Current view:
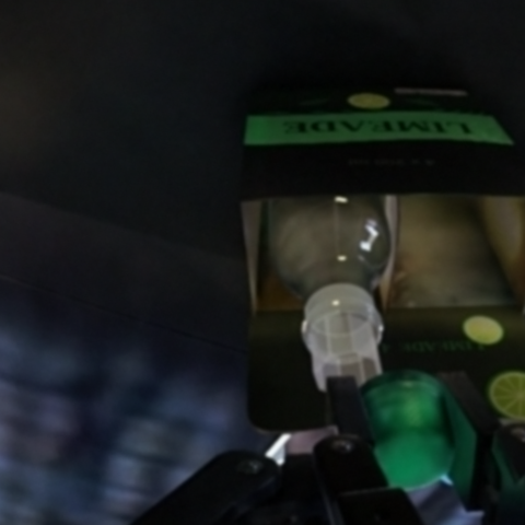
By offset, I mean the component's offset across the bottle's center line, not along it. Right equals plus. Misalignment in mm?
12 mm
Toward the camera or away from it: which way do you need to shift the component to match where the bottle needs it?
Away
